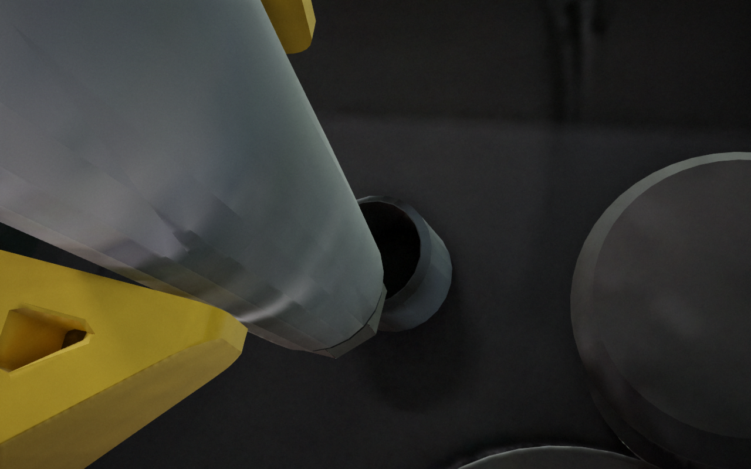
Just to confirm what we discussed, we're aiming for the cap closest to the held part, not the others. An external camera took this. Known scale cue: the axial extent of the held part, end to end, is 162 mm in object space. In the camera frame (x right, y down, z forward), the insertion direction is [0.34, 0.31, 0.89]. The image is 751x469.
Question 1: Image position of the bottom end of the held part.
(329, 300)

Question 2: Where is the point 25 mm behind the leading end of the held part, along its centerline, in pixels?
(301, 267)

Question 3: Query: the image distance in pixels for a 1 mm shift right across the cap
4.6

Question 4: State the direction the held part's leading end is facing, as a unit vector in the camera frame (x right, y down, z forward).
[0.11, 0.27, 0.96]

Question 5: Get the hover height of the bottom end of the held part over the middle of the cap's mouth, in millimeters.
19.4

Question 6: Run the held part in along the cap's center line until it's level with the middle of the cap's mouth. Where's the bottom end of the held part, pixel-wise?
(366, 323)

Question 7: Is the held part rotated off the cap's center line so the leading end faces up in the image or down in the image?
up

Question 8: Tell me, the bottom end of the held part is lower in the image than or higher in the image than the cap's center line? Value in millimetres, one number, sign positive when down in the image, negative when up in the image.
14.8

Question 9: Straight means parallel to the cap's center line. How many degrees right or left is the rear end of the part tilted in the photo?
13° right.

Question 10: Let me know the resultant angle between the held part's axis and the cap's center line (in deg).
14

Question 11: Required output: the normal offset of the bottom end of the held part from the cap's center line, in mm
14.9
